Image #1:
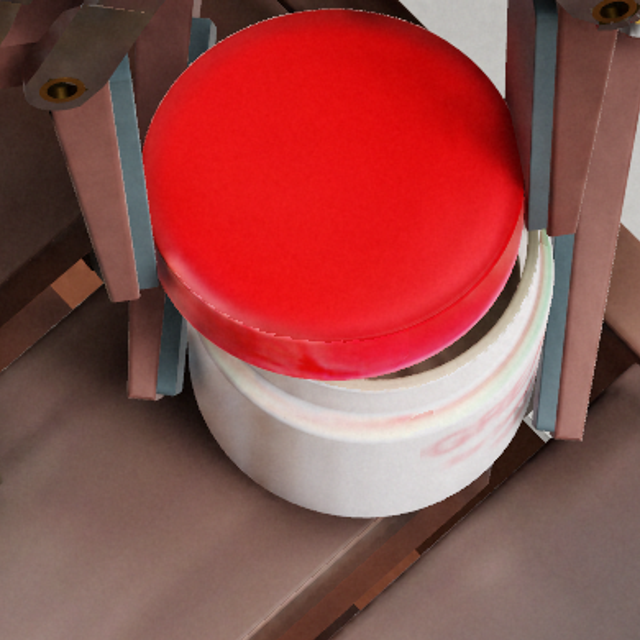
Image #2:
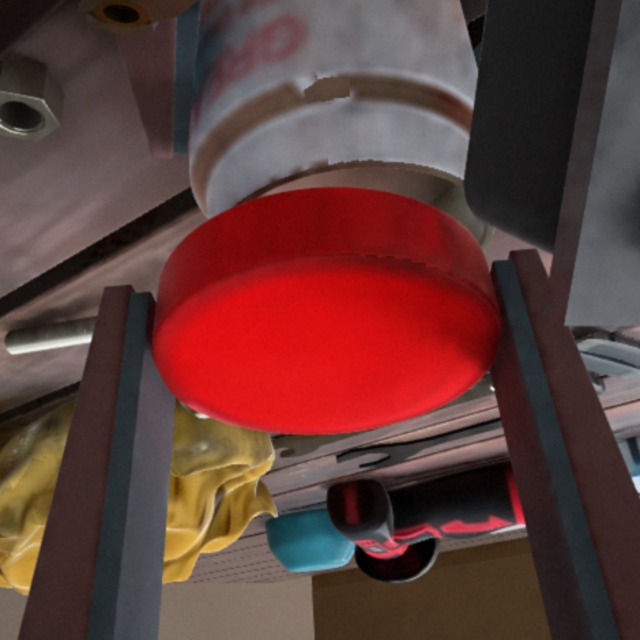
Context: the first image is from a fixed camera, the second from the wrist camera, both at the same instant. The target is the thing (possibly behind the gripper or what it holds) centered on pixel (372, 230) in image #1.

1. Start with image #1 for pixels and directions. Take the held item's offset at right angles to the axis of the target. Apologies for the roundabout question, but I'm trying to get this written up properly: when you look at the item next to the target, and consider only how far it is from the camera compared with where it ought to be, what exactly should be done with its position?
Move it farther from the camera

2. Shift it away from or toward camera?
Away

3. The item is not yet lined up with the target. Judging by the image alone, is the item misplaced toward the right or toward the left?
Toward the left

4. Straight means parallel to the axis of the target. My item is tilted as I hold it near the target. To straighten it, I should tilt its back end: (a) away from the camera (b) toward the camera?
b

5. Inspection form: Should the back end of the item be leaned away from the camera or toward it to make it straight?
The back end should be leaned 8° toward the camera.

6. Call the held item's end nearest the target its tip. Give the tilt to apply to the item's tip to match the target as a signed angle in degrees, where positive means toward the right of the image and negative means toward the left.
-3°

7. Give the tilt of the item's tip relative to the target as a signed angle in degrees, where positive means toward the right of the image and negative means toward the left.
+3°

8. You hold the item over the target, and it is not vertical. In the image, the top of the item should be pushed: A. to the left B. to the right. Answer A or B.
B
